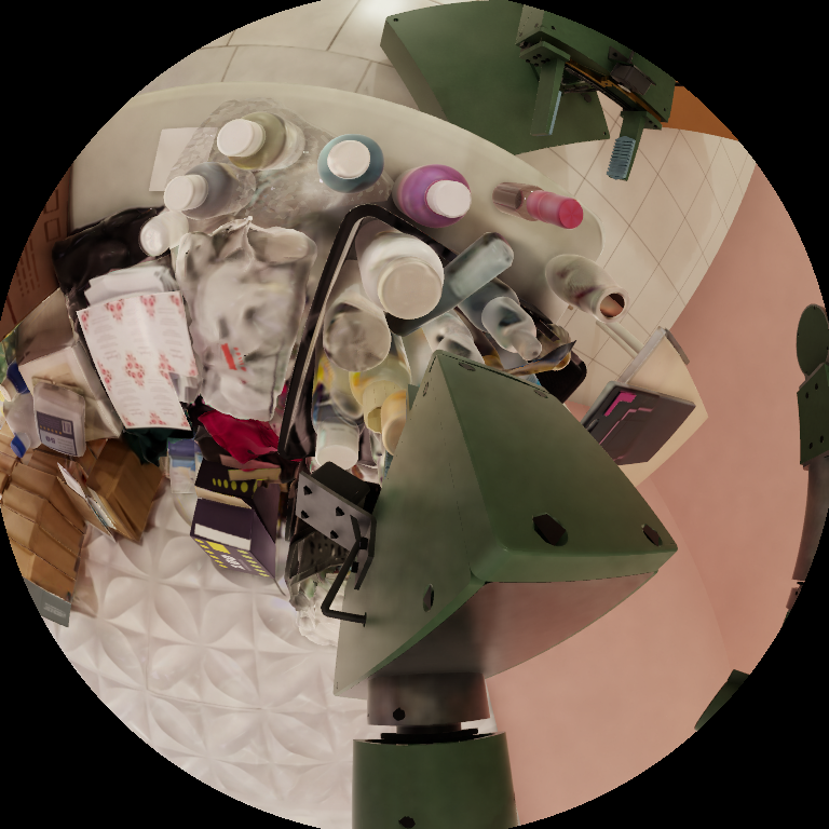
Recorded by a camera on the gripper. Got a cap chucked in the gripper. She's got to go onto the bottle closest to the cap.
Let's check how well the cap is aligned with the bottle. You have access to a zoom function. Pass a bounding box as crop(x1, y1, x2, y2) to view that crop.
crop(340, 340, 470, 470)
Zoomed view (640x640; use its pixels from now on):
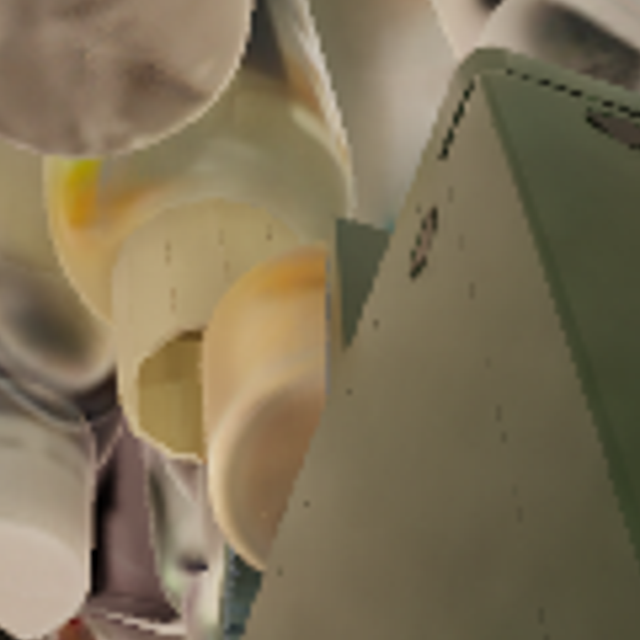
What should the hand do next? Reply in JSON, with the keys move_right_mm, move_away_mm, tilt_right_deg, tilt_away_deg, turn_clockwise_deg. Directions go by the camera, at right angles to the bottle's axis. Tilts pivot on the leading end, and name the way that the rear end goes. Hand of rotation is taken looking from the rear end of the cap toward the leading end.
{"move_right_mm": -17.2, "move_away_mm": 12.1, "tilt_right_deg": 1, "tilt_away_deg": 15, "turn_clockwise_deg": 0}
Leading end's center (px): (333, 358)
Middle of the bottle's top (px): (226, 393)
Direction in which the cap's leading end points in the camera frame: [-0.13, -0.51, 0.85]
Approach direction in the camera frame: [-0.17, -0.70, 0.69]
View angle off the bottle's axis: 46°
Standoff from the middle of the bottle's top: 0.84 cm
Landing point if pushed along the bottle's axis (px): (325, 319)
